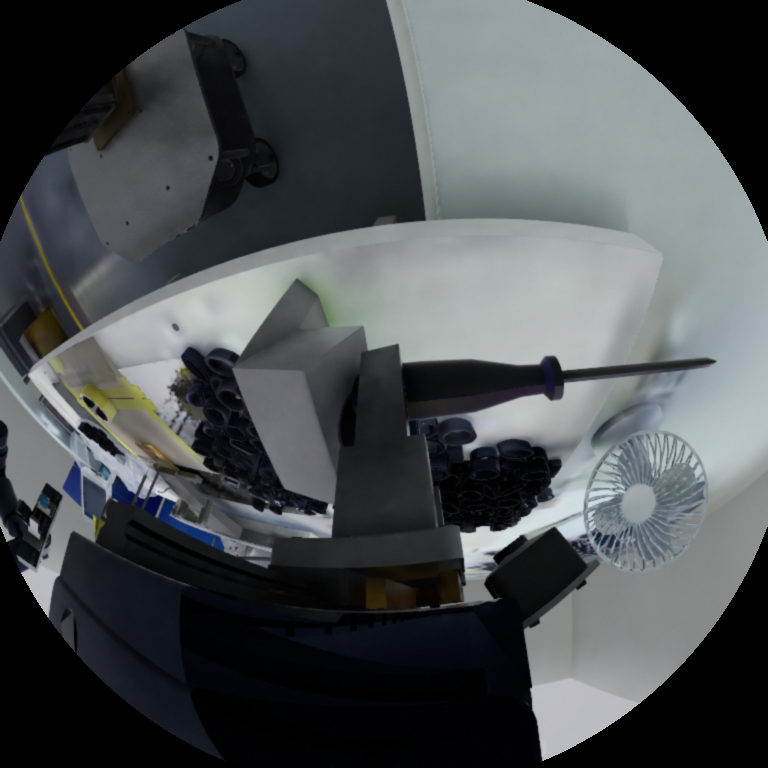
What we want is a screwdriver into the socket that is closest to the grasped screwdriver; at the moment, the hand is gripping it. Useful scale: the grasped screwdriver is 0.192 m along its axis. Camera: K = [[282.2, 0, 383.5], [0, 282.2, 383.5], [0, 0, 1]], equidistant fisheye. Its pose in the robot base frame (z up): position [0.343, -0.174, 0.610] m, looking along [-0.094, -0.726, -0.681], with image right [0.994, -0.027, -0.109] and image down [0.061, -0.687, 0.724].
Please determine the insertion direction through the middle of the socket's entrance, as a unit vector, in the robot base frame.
[-0.96, -0.22, -0.20]

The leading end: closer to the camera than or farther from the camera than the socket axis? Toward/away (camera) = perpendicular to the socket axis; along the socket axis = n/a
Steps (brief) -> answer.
Leading end at (360,395), socket at (356,421)
Gap along the axis ≈ 1.3 mm
Pushed straight in, it lands at (358,395)
Its miss has a component of 1.6 px closer to the camera
Scale that way ≈ 0.97 px/mm
Offset = 1.6 / 0.97 = 1.6 mm
So: closer

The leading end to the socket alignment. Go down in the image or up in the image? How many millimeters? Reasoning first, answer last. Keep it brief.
Leading end at (360,395), socket at (356,421)
Gap along the axis ≈ 1.3 mm
Pushed straight in, it lands at (358,395)
Its miss has a component of 25.9 px up in the image
Scale that way ≈ 2.09 px/mm
Offset = 25.9 / 2.09 = 12.4 mm
So: down, 12.4 mm

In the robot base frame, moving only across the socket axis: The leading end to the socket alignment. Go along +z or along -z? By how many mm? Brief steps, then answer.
Move down in the image ≈ 12.4 mm, along [-0.03, -0.61, 0.79]
Move farther from the camera ≈ 1.6 mm, along [0.29, -0.76, -0.57]
z: 12.4 × 0.79 + 1.6 × -0.57 = 8.9 mm
So: +z, 8.9 mm

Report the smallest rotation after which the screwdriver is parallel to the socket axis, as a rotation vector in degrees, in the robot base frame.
[2, -8, -3]

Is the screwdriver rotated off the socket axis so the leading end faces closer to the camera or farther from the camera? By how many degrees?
closer, 2 deg

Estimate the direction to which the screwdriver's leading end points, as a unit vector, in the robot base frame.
[-0.96, -0.28, -0.06]

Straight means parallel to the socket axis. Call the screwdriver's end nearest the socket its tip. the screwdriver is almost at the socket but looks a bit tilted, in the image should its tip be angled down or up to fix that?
its tip should be angled up.

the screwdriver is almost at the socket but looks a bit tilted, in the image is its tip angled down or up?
its tip is angled down.

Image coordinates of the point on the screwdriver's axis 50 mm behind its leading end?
(468,386)

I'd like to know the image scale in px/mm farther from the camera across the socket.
1.0

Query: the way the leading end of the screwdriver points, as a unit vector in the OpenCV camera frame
[-0.94, 0.09, 0.33]

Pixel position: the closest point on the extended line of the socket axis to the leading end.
(359,421)

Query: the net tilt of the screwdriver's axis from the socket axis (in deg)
9 deg
